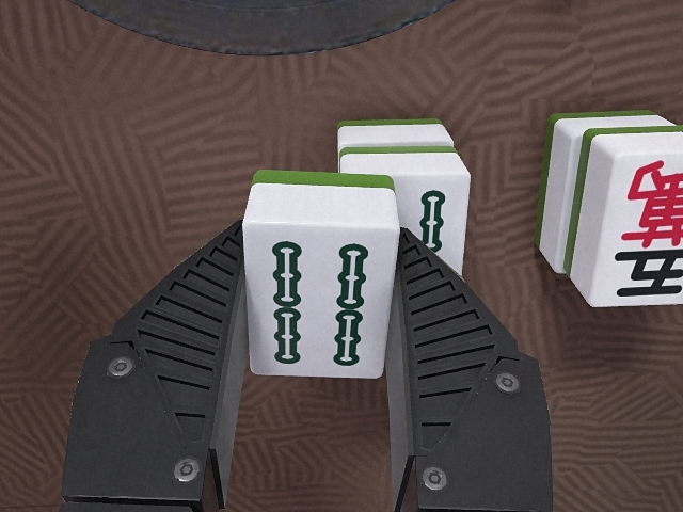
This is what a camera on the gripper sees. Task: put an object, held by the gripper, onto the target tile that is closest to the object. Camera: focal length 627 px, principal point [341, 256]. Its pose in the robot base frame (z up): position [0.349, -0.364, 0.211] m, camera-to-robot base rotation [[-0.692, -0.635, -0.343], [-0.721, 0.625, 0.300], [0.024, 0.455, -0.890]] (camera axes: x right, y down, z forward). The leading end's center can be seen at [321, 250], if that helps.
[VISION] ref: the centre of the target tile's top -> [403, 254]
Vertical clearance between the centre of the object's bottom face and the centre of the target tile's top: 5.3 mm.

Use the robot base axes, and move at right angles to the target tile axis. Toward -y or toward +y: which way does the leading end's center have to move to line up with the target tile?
-y

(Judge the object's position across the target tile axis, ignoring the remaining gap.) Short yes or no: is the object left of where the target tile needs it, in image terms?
Yes

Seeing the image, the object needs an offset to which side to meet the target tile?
The right

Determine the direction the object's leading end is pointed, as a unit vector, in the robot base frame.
[0.09, -0.12, -0.99]

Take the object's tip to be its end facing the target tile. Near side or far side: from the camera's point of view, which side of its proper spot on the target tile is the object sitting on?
Near side

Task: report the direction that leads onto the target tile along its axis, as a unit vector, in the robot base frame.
[0.00, 0.00, -1.00]

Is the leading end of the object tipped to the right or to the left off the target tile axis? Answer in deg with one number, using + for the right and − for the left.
2

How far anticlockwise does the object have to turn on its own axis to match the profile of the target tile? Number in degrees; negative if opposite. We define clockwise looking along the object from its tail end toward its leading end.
3

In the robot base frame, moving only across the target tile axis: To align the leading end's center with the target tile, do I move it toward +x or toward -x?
-x

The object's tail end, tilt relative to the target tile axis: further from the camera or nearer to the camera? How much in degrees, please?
further, 8 degrees

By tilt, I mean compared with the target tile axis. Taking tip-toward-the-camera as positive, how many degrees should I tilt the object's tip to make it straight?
-8 degrees

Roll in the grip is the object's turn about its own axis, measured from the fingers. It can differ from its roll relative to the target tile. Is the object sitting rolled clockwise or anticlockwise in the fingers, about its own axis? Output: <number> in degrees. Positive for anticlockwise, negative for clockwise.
1
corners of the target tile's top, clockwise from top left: [341, 173], [473, 171], [458, 325], [342, 327]
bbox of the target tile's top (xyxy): [341, 171, 473, 327]
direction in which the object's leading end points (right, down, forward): [0.00, -0.58, 0.81]
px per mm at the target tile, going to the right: 3.5
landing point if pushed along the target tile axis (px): [321, 241]
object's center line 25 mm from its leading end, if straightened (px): [321, 296]
